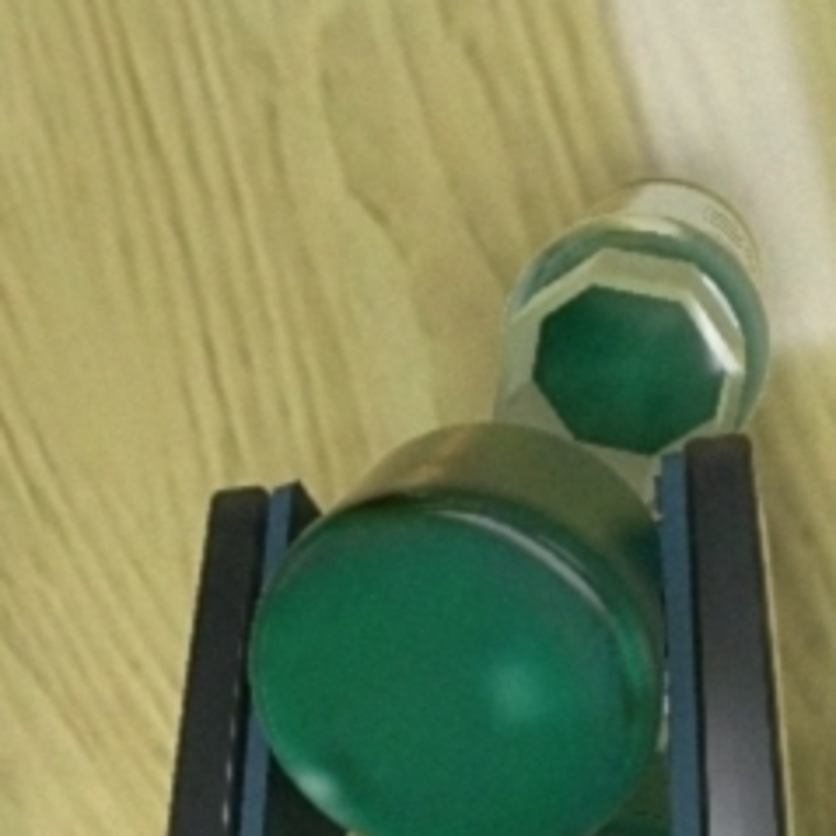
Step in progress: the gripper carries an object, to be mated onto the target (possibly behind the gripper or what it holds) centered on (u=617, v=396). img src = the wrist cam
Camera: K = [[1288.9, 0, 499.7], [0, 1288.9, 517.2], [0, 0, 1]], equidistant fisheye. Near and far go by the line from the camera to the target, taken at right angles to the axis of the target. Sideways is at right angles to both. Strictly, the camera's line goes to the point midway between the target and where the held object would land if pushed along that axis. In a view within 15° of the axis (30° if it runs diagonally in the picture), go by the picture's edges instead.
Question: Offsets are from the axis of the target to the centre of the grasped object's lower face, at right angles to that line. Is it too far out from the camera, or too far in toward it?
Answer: Too far out from the camera, 15.9 mm.

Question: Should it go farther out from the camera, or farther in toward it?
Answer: Farther in toward the camera, 15.9 mm.

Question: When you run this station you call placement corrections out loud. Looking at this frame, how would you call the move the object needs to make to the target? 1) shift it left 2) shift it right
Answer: 2

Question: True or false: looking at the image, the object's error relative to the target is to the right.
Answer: False

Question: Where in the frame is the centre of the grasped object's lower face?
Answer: x=497, y=591

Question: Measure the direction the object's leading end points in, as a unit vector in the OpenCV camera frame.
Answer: [0.18, -0.33, 0.93]

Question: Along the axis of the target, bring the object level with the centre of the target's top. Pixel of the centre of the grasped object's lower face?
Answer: x=537, y=507

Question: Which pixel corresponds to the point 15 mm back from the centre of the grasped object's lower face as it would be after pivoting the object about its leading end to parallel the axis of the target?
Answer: x=466, y=657
